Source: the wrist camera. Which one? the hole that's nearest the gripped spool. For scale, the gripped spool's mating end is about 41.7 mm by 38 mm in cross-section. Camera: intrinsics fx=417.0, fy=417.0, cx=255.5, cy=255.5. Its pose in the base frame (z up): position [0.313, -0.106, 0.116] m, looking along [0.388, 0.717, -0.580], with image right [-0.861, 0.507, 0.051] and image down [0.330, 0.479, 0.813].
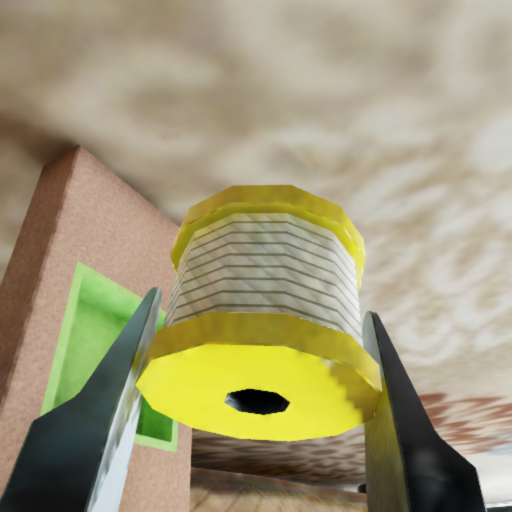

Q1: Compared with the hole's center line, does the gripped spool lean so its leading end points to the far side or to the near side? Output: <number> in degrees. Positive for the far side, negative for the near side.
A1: +5
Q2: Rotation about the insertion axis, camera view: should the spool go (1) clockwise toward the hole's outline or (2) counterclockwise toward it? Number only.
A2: 2
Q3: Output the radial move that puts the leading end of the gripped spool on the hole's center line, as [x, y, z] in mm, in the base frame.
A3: [0.0, 10.4, -6.1]
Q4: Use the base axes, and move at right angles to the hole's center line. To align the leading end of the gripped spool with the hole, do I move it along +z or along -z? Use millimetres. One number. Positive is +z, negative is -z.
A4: -6
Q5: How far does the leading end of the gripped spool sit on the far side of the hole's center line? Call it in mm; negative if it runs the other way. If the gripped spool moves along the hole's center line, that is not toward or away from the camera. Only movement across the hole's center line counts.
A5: -12
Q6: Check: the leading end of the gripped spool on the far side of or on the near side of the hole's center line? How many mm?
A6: near side, 12 mm
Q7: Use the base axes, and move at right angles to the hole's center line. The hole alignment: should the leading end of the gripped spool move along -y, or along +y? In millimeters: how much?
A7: +y, 10 mm
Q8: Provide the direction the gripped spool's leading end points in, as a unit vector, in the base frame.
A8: [1.00, 0.08, -0.05]
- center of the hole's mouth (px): [128, 360]
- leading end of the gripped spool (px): [187, 342]
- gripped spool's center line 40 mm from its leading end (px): [331, 298]
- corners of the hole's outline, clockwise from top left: [83, 272], [178, 325], [171, 442], [51, 412]
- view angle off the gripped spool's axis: 49°
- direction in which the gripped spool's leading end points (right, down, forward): [-0.82, 0.32, 0.47]
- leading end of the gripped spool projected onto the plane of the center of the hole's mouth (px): [99, 369]
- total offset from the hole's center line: 12 mm
